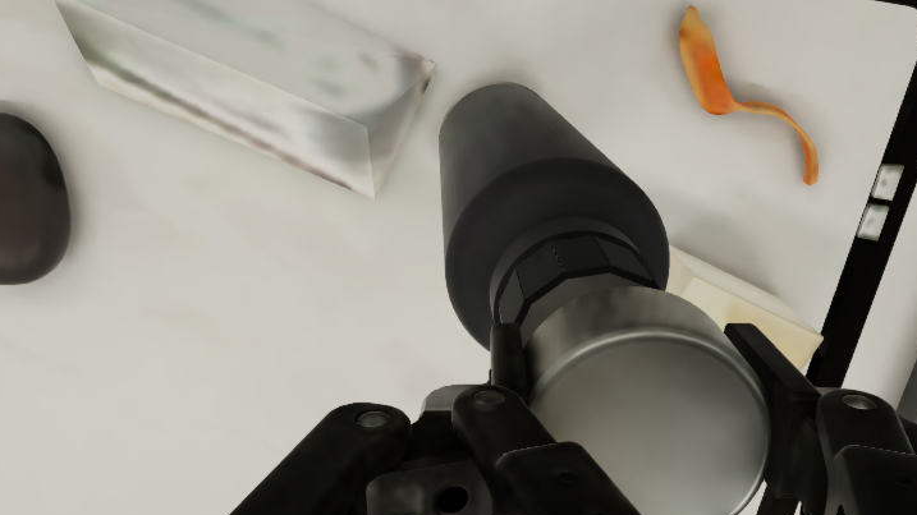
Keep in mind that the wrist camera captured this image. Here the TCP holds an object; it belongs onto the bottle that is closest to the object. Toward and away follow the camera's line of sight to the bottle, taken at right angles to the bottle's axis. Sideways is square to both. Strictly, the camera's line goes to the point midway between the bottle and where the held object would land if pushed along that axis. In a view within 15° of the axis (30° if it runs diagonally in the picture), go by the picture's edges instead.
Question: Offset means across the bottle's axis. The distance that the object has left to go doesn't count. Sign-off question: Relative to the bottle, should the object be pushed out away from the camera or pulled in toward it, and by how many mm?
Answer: In toward the camera, 2.6 mm
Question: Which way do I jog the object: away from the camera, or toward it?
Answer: toward
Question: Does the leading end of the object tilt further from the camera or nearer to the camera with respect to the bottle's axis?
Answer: Further
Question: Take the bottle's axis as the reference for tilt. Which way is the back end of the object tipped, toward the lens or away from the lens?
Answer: Toward the lens
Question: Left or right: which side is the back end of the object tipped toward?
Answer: Left
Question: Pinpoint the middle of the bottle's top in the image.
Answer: (594, 348)
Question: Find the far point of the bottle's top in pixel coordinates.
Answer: (627, 415)
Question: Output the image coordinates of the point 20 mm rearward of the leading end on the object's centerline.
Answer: (641, 438)
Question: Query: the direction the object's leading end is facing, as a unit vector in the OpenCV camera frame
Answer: [0.03, -0.29, 0.96]
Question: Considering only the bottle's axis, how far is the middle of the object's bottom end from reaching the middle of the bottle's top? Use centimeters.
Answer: 1.83 cm
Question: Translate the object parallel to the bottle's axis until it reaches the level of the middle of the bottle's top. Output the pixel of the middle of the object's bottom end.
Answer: (605, 353)
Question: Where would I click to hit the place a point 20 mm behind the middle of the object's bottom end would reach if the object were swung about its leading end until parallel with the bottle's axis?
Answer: (651, 444)
